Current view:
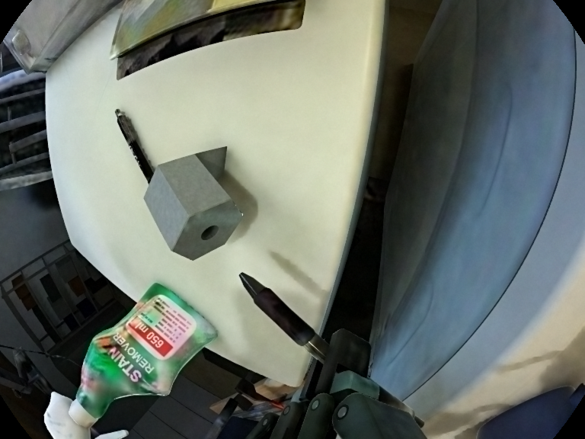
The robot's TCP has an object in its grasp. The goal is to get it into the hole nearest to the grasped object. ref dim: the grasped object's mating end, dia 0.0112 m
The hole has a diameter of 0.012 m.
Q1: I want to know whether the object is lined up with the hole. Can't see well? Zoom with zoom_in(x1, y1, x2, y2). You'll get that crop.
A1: zoom_in(160, 200, 330, 370)
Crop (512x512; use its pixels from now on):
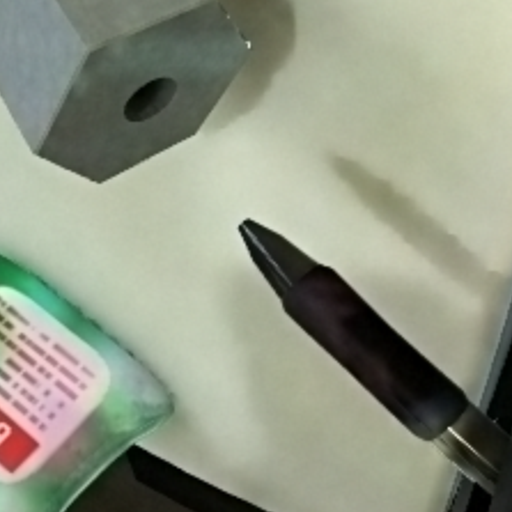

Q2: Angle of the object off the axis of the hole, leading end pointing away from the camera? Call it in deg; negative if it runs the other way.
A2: -4

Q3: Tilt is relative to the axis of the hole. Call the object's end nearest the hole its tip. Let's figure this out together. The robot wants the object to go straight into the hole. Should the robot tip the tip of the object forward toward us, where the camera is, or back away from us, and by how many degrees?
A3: Back away from us, 4 degrees.

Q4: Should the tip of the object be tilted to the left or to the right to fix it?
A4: The tip should be tilted to the right.
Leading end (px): [243, 223]
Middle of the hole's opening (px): [150, 100]
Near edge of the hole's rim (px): [141, 86]
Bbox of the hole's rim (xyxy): [123, 77, 176, 122]
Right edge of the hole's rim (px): [175, 81]
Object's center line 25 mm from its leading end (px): [345, 327]
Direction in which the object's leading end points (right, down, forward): [-0.72, -0.66, 0.23]
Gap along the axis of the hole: 30.2 mm
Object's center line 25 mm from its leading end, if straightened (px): [335, 335]
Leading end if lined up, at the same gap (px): [243, 222]
